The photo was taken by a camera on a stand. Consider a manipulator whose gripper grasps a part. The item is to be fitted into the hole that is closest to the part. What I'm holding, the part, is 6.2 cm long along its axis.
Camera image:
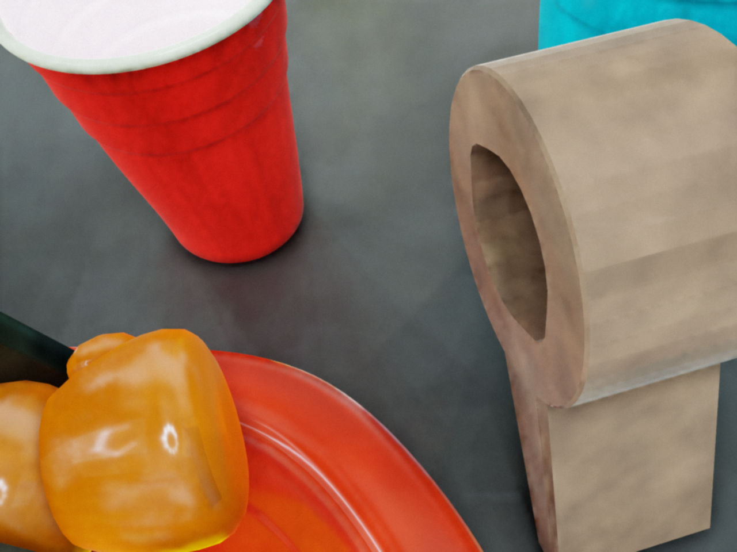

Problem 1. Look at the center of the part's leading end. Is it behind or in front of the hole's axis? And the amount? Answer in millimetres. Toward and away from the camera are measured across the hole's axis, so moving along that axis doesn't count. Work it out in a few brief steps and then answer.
Leading end at (229, 420), hole at (505, 241)
Gap along the axis ≈ 58.0 mm
Pushed straight in, it lands at (560, 327)
Its miss has a component of 28.5 px toward the viewer
Scale that way ≈ 1.69 px/mm
Offset = 28.5 / 1.69 = 16.9 mm
=> 16.9 mm in front

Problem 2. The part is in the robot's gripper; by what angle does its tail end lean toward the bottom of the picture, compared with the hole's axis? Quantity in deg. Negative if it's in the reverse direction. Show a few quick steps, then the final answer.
Leading end at (229, 420)
30 mm back along its center line: (49, 475)
If it were straight, that would be at (45, 472)
The difference has a component of 3.9 px toward the bottom of the picture
At about 6.27 px/mm, that's 3.9 / 6.27 = 0.6 mm
Its tail end leans asin(0.6 / 30) = 1° that way, so its leading end points toward the top of the picture
=> 1

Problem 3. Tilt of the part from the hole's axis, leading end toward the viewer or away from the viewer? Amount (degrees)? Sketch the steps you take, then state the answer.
If it were straight, the part would be seen about 97° from end-on
It's seen about 99° from end-on
Its tail end leans 99 - 97 = 2° away from the viewer, so its leading end points toward the viewer
=> 2° toward

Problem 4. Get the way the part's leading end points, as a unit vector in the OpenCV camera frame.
[0.96, -0.28, 0.07]

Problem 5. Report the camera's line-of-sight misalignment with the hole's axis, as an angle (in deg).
73

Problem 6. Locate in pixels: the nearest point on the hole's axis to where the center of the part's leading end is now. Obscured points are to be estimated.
(214, 318)
